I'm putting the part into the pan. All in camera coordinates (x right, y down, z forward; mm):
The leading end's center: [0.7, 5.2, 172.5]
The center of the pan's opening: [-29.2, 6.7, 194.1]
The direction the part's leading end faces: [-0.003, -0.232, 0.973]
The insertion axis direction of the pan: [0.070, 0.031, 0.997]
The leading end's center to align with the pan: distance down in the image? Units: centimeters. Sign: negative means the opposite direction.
0.1
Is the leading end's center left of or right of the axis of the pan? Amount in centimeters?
Right, 3.1 cm
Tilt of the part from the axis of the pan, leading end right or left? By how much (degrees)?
Left, 4°
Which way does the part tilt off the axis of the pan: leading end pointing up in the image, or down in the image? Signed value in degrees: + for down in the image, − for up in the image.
-15
